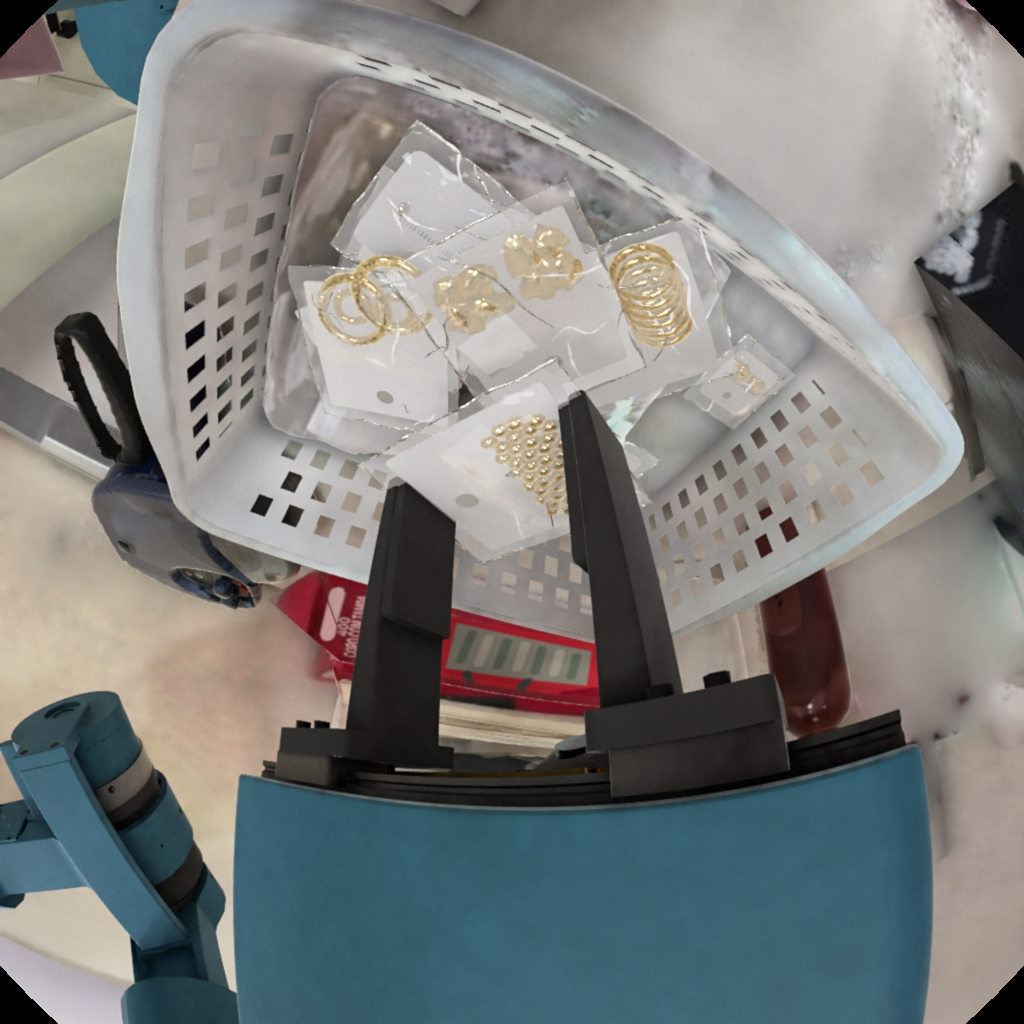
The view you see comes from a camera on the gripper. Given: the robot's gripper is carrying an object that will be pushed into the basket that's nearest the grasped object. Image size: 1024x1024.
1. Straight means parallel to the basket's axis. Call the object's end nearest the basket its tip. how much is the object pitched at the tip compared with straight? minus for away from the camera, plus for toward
-2°

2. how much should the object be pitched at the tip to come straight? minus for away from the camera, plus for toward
+2°

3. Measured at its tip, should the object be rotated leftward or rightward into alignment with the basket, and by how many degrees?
Rightward, 4°

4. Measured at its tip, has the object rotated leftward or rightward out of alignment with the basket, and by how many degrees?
Leftward, 4°

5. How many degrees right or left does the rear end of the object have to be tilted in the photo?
4° left.

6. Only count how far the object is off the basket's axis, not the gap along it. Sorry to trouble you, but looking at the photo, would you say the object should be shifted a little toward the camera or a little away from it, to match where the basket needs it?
away

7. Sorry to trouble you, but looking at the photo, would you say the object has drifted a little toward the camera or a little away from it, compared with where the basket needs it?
toward

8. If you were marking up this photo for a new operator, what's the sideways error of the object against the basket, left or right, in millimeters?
Left, 7.8 mm
